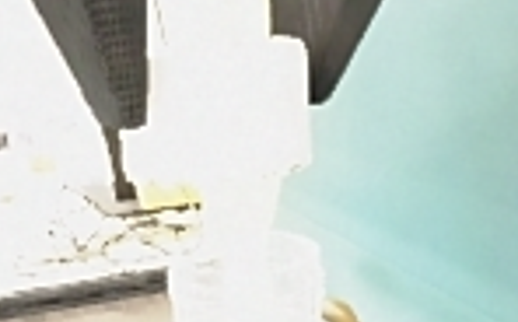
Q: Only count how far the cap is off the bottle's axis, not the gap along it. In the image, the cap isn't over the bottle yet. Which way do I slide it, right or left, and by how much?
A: Right, 3.7 mm
